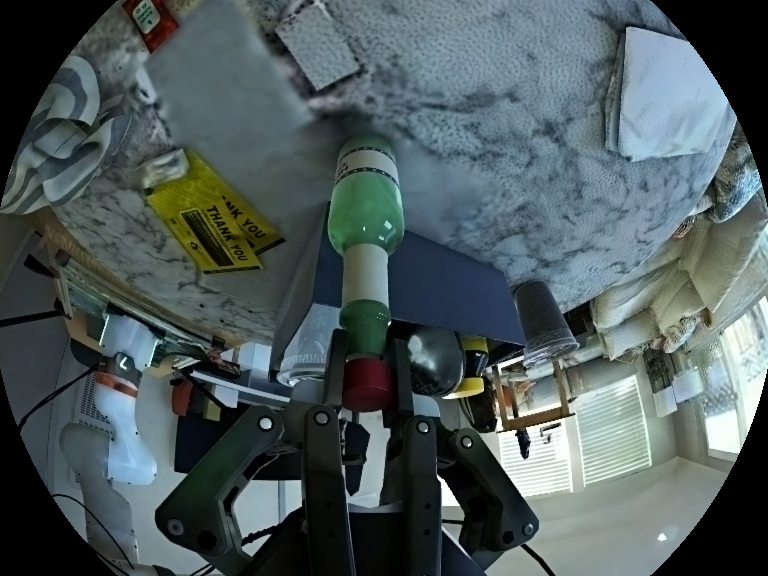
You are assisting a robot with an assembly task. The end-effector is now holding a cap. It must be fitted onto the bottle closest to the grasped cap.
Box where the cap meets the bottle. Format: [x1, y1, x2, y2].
[310, 320, 410, 420]
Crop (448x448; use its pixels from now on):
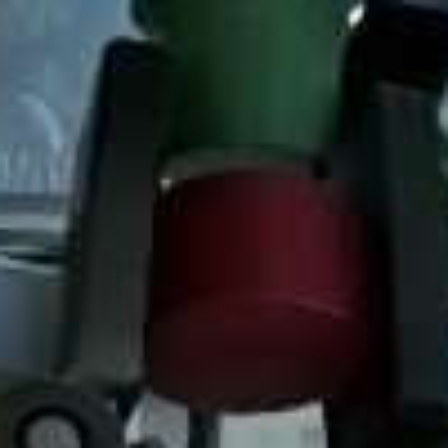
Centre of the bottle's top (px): (247, 172)
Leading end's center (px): (245, 237)
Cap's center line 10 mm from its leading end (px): (246, 321)
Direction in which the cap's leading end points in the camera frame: [-0.05, -0.60, 0.80]
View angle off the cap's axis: 55°
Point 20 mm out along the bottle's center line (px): (249, 364)
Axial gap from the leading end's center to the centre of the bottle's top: 7 mm
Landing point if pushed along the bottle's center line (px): (244, 173)
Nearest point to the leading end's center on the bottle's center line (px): (247, 236)

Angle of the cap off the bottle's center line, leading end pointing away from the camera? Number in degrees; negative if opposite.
20

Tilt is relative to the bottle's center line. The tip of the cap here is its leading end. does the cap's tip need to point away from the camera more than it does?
no
